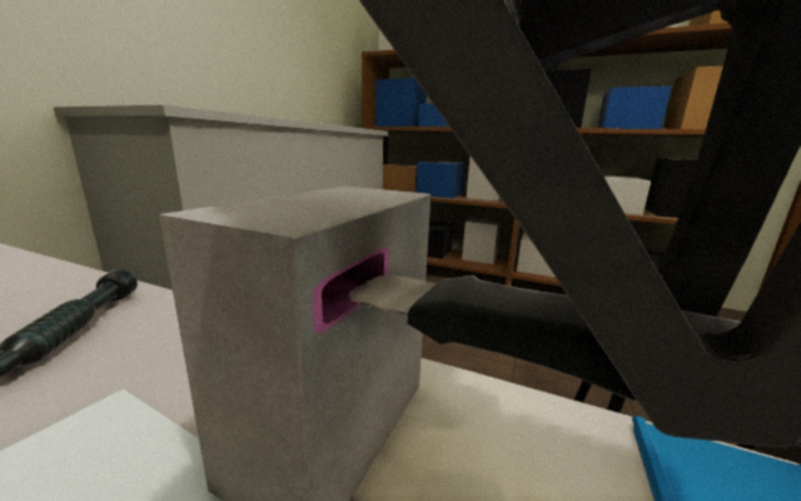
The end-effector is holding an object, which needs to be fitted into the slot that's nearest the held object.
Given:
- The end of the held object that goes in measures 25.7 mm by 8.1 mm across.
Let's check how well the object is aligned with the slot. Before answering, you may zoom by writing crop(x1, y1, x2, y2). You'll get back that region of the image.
crop(290, 80, 690, 480)
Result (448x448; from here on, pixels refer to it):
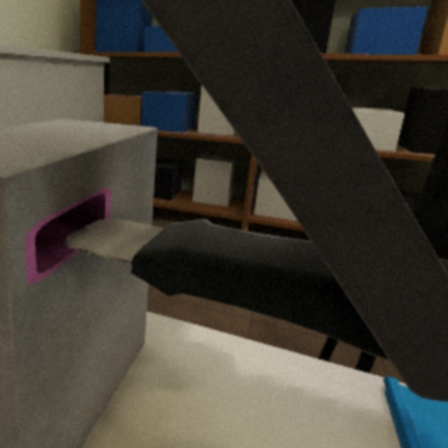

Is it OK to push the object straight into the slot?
Not yet. Twist the object 5° counterclockwise, as seen from its back end. Then guide it straight in.

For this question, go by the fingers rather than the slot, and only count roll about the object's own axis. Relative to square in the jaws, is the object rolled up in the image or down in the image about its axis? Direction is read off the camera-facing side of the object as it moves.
Up

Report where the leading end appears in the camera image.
[82, 228]

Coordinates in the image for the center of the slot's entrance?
[75, 228]

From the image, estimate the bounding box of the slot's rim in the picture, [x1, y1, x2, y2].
[34, 190, 105, 279]

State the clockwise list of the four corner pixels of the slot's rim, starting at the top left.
[34, 229], [105, 190], [104, 228], [36, 279]

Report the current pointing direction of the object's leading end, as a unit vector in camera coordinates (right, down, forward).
[-0.91, -0.16, 0.38]

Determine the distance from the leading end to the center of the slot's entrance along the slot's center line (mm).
1.8 mm

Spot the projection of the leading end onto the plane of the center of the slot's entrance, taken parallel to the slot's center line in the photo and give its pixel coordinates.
[75, 227]
